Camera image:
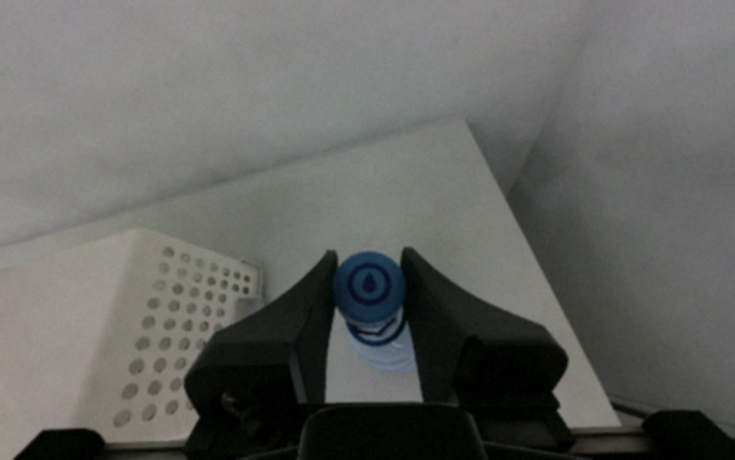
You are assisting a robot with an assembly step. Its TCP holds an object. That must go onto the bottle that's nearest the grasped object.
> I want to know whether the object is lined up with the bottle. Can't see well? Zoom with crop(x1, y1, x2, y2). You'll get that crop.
crop(280, 230, 430, 380)
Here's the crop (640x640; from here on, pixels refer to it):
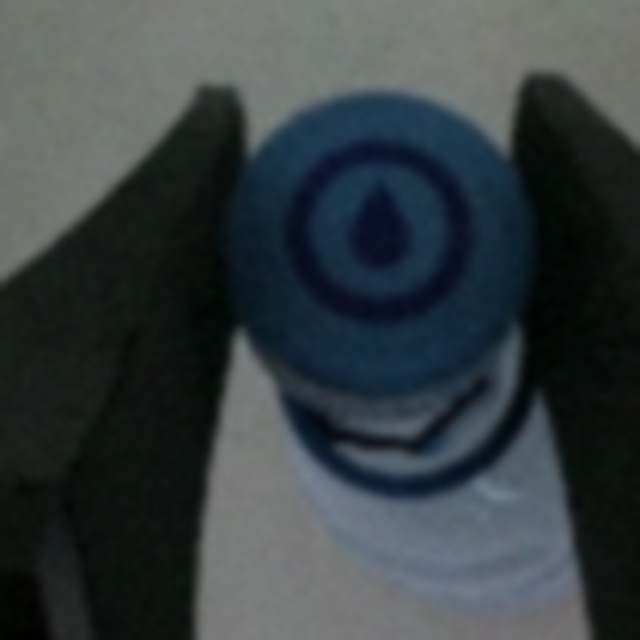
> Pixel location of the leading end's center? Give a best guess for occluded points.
(377, 268)
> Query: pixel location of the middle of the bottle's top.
(383, 329)
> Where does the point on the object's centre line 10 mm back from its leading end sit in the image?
(378, 238)
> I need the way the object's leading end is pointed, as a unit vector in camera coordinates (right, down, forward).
[-0.01, 0.52, 0.85]
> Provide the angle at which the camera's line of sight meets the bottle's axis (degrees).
15 degrees
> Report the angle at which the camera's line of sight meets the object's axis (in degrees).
16 degrees
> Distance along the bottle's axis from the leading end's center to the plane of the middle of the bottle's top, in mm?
Unclear from nearly end-on: roughly 0 to 8 mm. A side view would settle it.
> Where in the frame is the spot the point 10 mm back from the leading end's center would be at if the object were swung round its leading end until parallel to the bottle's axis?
(355, 247)
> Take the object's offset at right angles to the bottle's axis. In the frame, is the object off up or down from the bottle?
up
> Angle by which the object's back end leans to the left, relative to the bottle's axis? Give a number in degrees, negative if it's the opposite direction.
-13
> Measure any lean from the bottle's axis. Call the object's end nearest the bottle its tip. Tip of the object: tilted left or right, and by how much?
Left by 13°
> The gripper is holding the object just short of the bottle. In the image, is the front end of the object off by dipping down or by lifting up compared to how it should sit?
down
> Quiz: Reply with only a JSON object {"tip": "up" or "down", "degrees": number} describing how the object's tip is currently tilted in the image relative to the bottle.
{"tip": "down", "degrees": 4}
